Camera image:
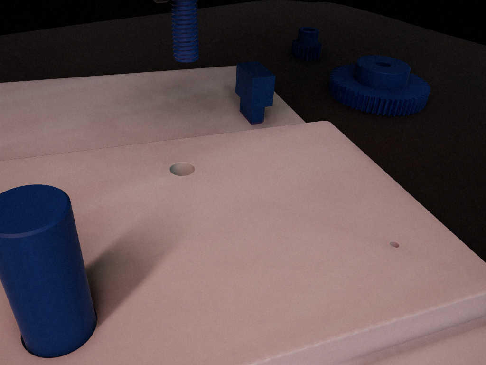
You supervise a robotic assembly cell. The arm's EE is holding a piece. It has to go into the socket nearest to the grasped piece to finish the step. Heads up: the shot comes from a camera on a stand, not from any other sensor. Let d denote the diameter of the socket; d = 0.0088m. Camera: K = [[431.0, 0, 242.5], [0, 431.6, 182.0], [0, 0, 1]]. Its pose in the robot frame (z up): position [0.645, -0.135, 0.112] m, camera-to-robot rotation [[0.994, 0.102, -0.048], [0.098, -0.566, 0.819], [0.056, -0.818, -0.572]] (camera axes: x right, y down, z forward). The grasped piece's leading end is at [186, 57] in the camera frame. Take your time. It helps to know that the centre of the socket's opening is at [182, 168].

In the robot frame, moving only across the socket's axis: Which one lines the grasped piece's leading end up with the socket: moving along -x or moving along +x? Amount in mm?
2 mm -x
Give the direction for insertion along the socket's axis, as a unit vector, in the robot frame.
[0.00, 0.00, -1.00]
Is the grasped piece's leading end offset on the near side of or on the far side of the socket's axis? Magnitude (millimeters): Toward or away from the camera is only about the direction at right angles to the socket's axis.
1 mm to the near side
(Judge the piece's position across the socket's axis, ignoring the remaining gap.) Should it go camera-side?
No.
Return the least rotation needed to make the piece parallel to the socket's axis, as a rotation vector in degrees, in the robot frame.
[-1, 1, 0]
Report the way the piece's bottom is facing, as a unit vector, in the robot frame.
[0.02, 0.01, -1.00]
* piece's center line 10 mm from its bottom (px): [184, 25]
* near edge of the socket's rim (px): [182, 175]
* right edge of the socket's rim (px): [194, 168]
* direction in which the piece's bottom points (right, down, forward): [-0.04, 0.81, 0.58]
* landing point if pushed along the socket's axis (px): [188, 170]
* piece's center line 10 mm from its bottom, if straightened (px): [185, 25]
